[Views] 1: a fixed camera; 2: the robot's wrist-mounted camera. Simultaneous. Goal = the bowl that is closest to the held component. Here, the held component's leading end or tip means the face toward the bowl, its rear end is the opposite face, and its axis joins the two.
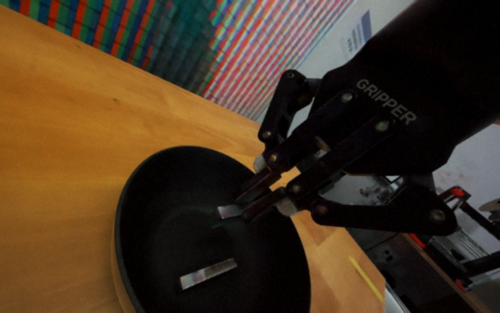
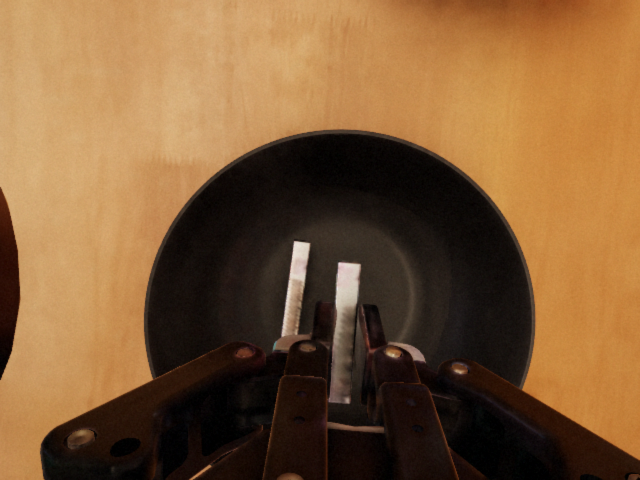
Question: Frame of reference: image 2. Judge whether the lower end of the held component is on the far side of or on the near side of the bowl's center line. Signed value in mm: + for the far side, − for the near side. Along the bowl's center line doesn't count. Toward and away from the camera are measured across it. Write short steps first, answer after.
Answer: Image 2: leading end at [343, 326], bowl at [341, 328]
Image 1: leading end at [237, 215], bowl at [237, 217]
Let g be the gap along the axis, d the offset away from image 2's camera, and s the offset to the right in image 2
s ≈ 1.0 mm
In image 2 it looks -0.5 mm out along the axis: 0.28 g + 0.96 d - 0.01 s = -0.5
In image 1 it looks 1.2 mm out along the axis: 0.77 g + 0.63 d + 0.02 s = 1.2
Solving: g = 2.6 mm, d = -1.3 mm
=> -1.3
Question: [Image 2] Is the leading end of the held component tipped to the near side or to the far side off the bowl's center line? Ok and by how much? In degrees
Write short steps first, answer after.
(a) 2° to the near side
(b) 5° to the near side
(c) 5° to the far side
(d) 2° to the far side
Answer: Leading end at [343, 326]
10 mm back along its center line: [344, 331]
If it were straight, that would be at [345, 333]
The difference has a component of 1.8 px to the near side
At about 2.4 px/mm, that's 1.8 / 2.4 = 0.8 mm
Its rear end leans asin(0.8 / 10) = 5° that way, so its leading end points to the far side
=> c
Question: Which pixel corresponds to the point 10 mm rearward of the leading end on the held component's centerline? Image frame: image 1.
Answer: [244, 209]
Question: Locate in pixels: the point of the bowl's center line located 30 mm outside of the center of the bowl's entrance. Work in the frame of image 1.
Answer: [260, 196]
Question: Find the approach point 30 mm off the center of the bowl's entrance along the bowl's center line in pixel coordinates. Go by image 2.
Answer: [346, 351]
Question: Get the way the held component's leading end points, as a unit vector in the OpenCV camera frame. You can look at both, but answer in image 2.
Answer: [0.01, -0.02, 1.00]
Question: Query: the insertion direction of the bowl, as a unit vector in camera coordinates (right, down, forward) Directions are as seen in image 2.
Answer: [-0.02, -0.09, 1.00]
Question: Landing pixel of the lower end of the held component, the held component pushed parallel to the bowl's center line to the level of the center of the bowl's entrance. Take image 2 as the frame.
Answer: [342, 325]
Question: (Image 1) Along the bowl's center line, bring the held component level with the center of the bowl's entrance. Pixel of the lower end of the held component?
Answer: [236, 217]
